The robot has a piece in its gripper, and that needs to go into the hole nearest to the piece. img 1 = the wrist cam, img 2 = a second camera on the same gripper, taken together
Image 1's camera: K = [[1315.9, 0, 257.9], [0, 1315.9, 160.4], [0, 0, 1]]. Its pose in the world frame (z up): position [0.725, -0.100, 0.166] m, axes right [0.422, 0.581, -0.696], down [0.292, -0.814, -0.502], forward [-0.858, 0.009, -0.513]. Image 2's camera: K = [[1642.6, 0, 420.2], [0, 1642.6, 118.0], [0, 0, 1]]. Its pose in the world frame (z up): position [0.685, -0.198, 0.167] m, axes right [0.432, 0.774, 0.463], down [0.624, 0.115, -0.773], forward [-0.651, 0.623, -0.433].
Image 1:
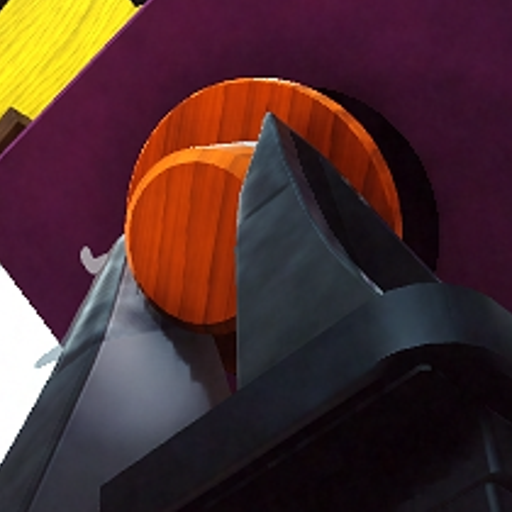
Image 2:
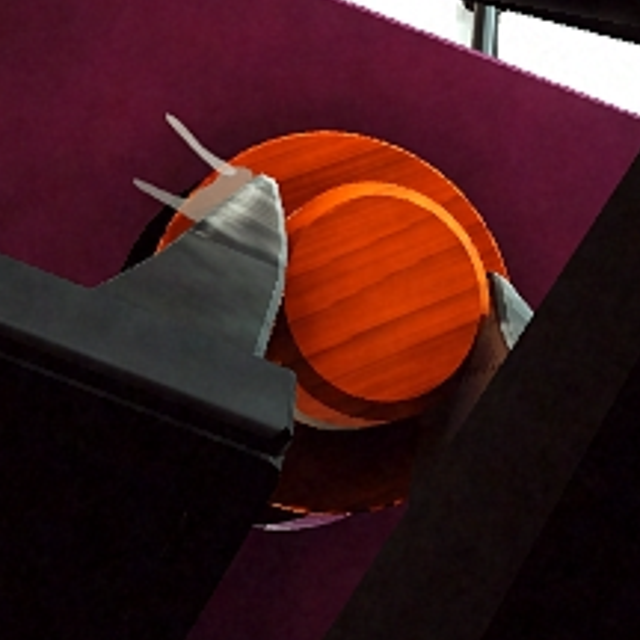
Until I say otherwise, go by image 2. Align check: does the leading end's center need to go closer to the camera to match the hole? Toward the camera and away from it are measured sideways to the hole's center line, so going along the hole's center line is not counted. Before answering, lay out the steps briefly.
Image 2: leading end at (330, 321), hole at (288, 341)
Image 1: leading end at (263, 227), hole at (298, 230)
Let g be the gap along the axis, d the offset away from image 2's camera, and s the offset downward in image 2
s ≈ -1.1 mm
In image 2 it looks 4.2 mm out along the axis: 0.33 g + 0.95 d + 0.01 s = 4.2
In image 1 it looks 4.0 mm out along the axis: 0.37 g - 0.58 d - 0.73 s = 4.0
Solving: g = 10.1 mm, d = 0.9 mm
=> Yes
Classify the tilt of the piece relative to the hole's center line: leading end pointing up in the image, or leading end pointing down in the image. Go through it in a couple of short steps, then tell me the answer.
Leading end at (330, 321)
10 mm back along its center line: (362, 306)
If it were straight, that would be at (368, 313)
The difference has a component of 8.1 px up in the image
At about 11.18 px/mm, that's 8.1 / 11.18 = 0.7 mm
Its back end leans asin(0.7 / 10) = 4° that way, so its leading end points down in the image
=> Down
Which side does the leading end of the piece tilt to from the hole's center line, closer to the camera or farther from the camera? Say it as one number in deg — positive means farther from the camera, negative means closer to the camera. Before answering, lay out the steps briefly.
Leading end at (330, 321)
10 mm back along its center line: (362, 306)
If it were straight, that would be at (368, 313)
The difference has a component of 4.2 px closer to the camera
At about 10.33 px/mm, that's 4.2 / 10.33 = 0.4 mm
Its back end leans asin(0.4 / 10) = 2° that way, so its leading end points farther from the camera
=> 2
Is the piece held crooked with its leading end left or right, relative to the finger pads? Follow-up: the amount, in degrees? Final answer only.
0 deg
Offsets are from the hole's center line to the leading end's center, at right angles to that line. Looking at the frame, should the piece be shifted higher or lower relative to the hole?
Lower
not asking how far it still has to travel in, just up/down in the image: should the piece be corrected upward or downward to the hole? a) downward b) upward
a
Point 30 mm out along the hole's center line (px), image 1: (198, 258)
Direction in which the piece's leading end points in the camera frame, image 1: [0.46, -0.06, 0.89]
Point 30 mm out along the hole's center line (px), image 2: (402, 320)
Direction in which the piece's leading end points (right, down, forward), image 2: [-0.34, 0.25, 0.91]
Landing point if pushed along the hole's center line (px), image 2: (295, 328)
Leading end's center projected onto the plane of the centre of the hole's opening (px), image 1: (293, 219)
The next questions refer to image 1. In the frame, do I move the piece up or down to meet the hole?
down
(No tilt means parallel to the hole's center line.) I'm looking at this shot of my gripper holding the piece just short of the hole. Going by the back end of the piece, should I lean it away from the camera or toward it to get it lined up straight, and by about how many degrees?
Toward the camera, 5°
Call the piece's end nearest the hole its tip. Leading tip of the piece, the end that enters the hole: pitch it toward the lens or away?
Away
